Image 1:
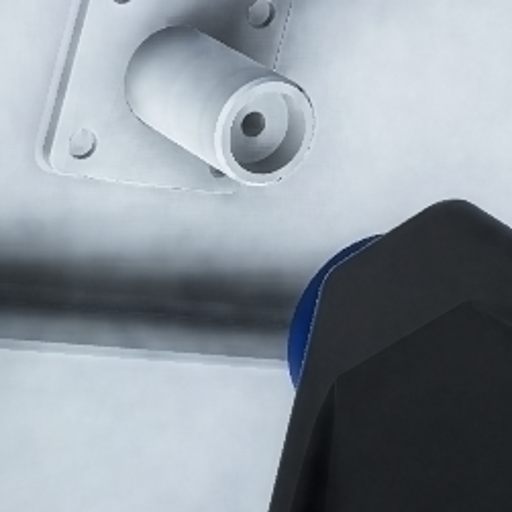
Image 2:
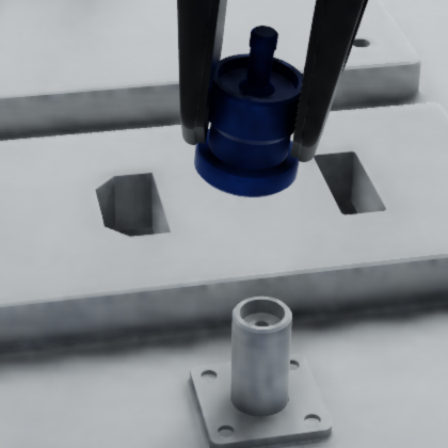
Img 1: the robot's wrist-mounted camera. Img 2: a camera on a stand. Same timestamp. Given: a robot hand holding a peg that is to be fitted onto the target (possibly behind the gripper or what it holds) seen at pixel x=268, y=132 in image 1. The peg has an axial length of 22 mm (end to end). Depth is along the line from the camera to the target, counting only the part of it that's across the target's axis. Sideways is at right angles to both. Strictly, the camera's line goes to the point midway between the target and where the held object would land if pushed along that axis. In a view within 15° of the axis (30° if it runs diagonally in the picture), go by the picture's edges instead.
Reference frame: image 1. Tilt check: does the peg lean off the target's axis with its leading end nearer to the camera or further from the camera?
further
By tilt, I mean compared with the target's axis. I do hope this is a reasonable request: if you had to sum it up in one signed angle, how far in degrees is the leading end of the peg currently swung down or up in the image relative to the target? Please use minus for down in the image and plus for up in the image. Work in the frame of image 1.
-2°
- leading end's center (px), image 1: (379, 334)
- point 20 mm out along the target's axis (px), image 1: (416, 219)
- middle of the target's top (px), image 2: (262, 312)
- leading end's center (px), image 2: (245, 168)
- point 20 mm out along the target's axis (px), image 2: (266, 189)
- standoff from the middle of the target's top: 18.3 mm
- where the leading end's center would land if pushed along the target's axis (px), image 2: (242, 278)
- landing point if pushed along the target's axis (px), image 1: (248, 245)
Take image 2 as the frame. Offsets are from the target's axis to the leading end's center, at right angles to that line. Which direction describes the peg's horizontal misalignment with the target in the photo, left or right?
Left
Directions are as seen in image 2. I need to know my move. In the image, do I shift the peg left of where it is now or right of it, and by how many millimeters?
Right of it, 2.9 mm
